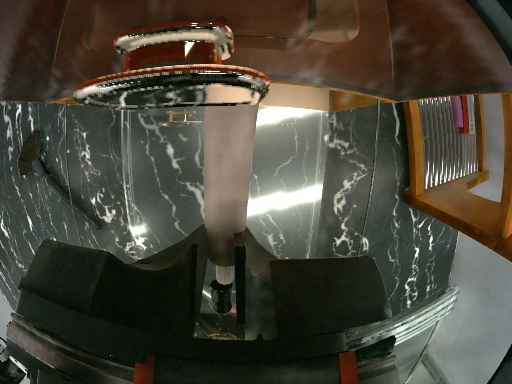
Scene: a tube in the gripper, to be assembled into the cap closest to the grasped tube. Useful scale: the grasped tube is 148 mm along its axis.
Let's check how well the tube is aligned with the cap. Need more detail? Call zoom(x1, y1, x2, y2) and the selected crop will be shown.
zoom(190, 220, 290, 320)
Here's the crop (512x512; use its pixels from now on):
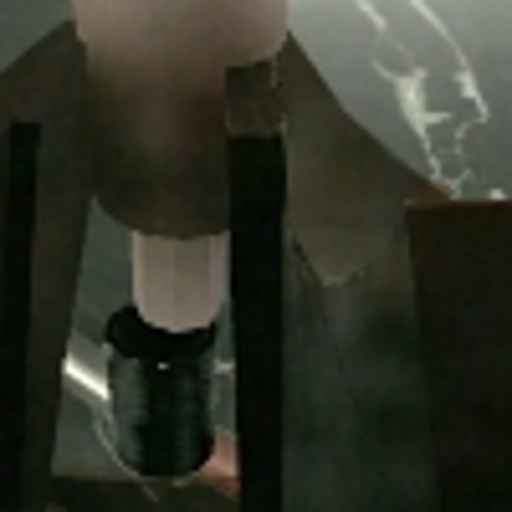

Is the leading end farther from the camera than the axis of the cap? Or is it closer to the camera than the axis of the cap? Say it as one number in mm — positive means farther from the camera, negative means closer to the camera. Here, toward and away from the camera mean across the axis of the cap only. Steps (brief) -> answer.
Leading end at x=178, y=300, cap at x=161, y=329
Gap along the axis ≈ 8.0 mm
Pushed straight in, it lands at x=178, y=342
Its miss has a component of 12.4 px closer to the camera
Scale that way ≈ 3.92 px/mm
Offset = 12.4 / 3.92 = 3.2 mm
So: -3.2

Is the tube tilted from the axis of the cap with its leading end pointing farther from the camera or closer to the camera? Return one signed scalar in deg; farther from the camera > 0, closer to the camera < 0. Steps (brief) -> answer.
If it were straight, the tube would be seen about 54° from end-on
It's seen about 44° from end-on
Its tail end leans 54 - 44 = 10° closer to the camera, so its leading end points farther from the camera
So: 10

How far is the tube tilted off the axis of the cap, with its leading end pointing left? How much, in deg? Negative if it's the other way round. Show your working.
Leading end at x=178, y=300
30 mm back along its center line: x=178, y=143
If it were straight, that would be at x=179, y=121
The difference has a component of 0.7 px left
At about 7.49 px/mm, that's 0.7 / 7.49 = 0.1 mm
Its tail end leans asin(0.1 / 30) = 0° that way
So: 0

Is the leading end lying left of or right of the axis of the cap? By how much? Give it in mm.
Right, 2.6 mm
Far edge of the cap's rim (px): x=161, y=302
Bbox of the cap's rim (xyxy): [114, 302, 208, 358]
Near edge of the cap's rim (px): x=161, y=359
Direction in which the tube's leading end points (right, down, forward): [-0.08, 0.91, 0.40]
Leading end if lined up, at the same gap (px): x=160, y=288
